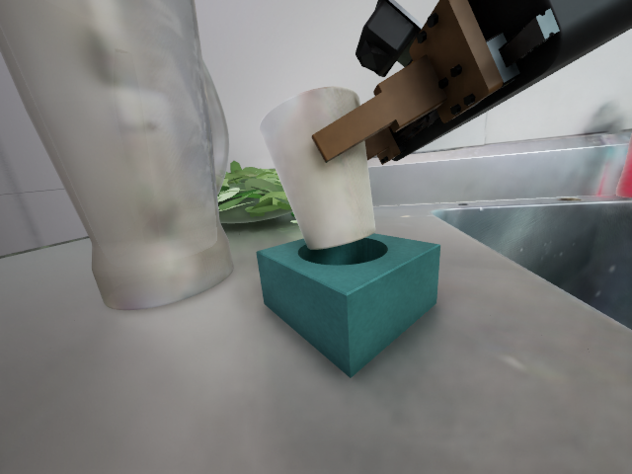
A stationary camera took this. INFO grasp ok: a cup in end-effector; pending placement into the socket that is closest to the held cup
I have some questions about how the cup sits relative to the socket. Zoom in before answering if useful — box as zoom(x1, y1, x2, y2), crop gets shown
zoom(220, 60, 500, 340)
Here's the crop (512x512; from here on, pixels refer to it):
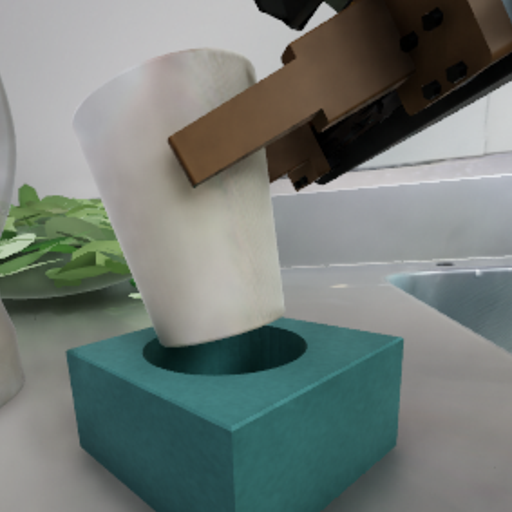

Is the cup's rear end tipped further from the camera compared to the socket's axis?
Yes

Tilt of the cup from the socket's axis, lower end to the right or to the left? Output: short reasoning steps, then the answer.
Lower end at [221, 328]
50 mm back along its center line: [184, 185]
If it were straight, that would be at [214, 176]
The difference has a component of 31.5 px to the left
At about 3.09 px/mm, that's 31.5 / 3.09 = 10.2 mm
Its rear end leans asin(10.2 / 50) = 12° that way, so its lower end points to the right
Answer: Right

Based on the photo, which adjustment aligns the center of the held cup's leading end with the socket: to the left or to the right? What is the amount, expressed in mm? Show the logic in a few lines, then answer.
Lower end at [221, 328], socket at [222, 344]
Gap along the axis ≈ 5.9 mm
Pushed straight in, it lands at [222, 344]
Its miss has a component of 0.1 px to the right
Scale that way ≈ 2.87 px/mm
Offset = 0.1 / 2.87 = 0.0 mm
Answer: 0.0 mm
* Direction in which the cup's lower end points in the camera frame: [0.27, 0.96, 0.10]
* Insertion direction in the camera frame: [0.08, 0.96, 0.25]
